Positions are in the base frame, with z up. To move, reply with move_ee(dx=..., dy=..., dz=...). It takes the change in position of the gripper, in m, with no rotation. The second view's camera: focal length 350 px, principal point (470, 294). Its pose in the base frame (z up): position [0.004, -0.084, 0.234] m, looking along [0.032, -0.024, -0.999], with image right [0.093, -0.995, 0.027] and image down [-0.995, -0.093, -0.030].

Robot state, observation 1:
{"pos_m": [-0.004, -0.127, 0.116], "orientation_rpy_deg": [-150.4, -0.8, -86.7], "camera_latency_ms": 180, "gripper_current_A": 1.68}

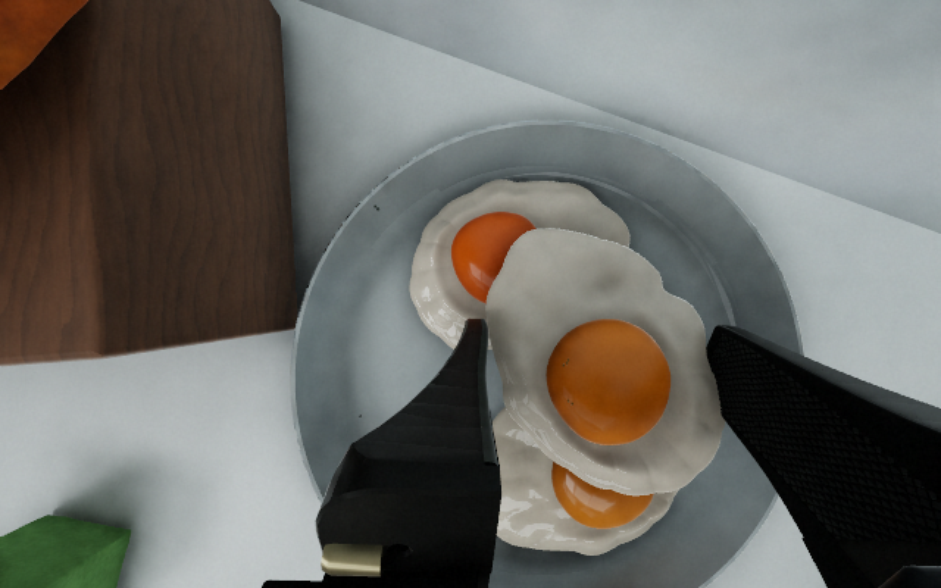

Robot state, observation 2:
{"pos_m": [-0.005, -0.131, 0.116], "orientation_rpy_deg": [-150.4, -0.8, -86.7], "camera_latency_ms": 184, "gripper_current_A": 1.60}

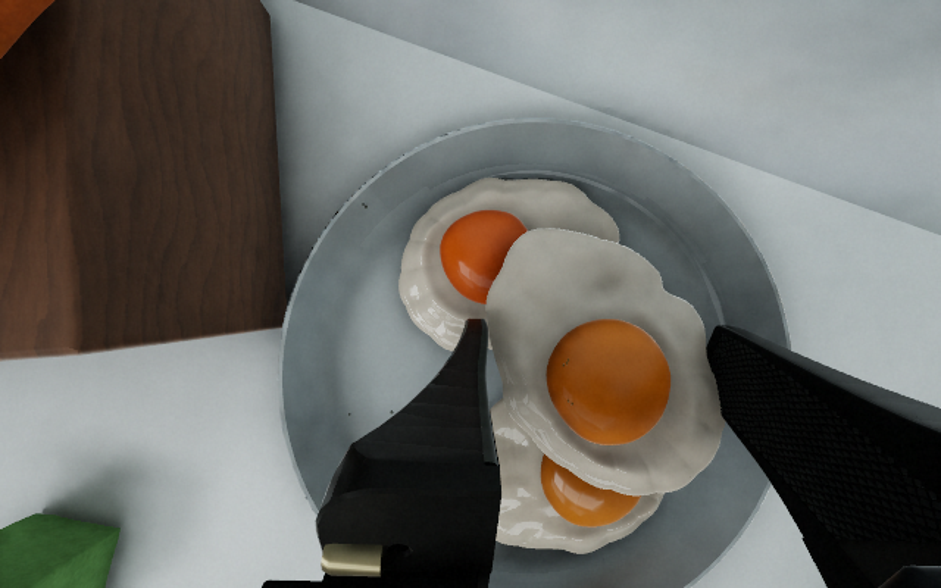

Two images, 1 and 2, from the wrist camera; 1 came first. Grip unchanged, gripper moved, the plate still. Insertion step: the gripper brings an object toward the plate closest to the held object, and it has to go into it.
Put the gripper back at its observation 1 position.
move_ee(dx=0.001, dy=0.004, dz=0.000)
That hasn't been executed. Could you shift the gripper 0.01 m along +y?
move_ee(dx=0.000, dy=0.010, dz=0.000)
